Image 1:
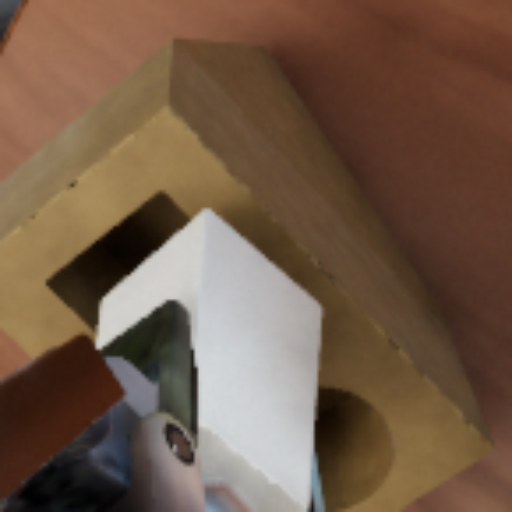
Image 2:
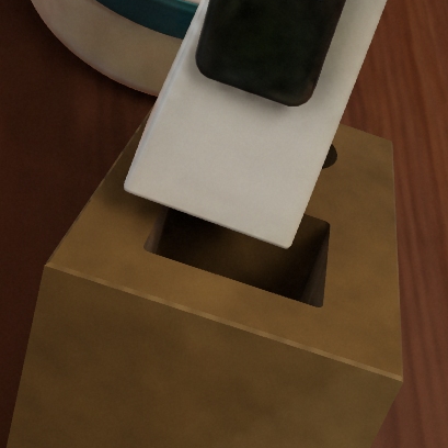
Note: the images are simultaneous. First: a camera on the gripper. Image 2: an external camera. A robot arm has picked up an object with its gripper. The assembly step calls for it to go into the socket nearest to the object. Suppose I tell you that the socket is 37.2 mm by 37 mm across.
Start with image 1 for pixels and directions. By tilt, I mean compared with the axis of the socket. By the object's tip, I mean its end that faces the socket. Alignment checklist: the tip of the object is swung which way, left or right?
right

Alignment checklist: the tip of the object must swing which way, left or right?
left

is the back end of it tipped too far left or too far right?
left

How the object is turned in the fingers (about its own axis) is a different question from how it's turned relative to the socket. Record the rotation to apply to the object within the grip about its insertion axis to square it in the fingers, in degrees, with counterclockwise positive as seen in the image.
-5.4°

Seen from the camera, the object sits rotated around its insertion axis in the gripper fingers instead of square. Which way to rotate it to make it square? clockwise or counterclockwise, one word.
clockwise

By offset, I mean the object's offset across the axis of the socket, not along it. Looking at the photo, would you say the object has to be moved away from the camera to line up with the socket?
Yes

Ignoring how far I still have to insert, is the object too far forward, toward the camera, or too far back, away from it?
It's too far forward.

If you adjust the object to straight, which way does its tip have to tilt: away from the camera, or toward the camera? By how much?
Away from the camera, 2.9 degrees

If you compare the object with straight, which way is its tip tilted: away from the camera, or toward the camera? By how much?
Toward the camera, 2.9 degrees

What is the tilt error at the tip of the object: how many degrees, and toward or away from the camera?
2.9° toward the camera

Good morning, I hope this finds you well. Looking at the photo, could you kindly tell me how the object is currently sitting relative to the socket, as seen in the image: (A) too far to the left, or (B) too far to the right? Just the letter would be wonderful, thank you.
B

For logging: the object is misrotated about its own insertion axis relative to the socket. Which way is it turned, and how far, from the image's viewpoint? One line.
counterclockwise 5.1 degrees

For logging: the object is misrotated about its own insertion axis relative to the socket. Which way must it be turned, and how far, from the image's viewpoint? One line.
clockwise 5.1 degrees
